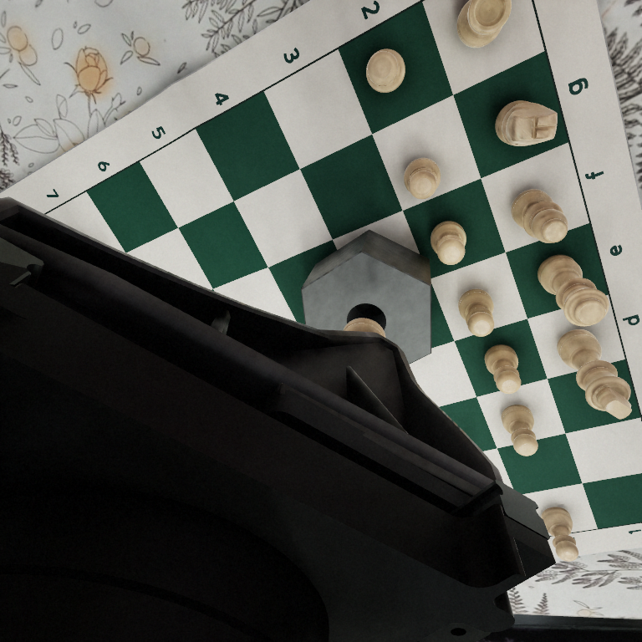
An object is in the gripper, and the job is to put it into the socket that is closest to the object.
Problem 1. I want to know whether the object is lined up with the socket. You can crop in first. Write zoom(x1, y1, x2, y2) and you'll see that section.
zoom(290, 240, 430, 380)
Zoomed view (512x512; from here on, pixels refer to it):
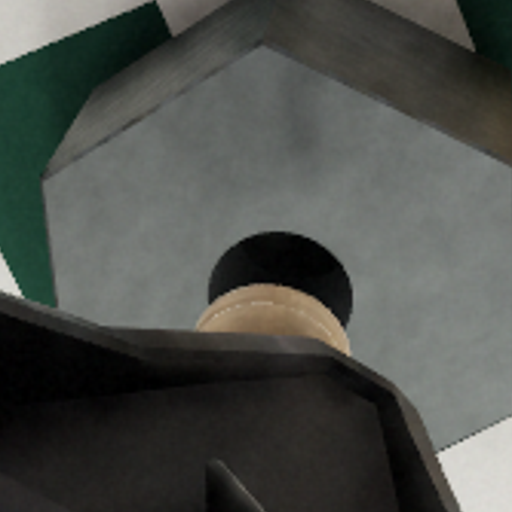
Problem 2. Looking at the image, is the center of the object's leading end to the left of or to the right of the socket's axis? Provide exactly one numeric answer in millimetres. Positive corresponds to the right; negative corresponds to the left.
0.3
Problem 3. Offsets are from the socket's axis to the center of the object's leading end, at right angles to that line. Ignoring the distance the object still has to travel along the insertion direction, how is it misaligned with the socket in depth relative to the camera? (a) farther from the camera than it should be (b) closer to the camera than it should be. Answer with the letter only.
b
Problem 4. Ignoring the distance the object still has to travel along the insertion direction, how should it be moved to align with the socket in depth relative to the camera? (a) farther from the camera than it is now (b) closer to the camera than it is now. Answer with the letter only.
a
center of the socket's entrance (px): (279, 298)
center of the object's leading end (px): (269, 354)
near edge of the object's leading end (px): (285, 284)
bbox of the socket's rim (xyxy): [208, 232, 352, 362]
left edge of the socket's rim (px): (208, 282)
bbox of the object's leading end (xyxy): [191, 282, 350, 423]
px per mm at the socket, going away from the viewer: 7.3
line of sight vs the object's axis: 29°
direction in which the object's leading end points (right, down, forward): [0.19, -0.44, 0.88]
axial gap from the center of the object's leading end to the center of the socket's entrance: 29.7 mm
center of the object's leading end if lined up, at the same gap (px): (253, 414)
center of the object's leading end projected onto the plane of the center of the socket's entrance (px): (294, 243)
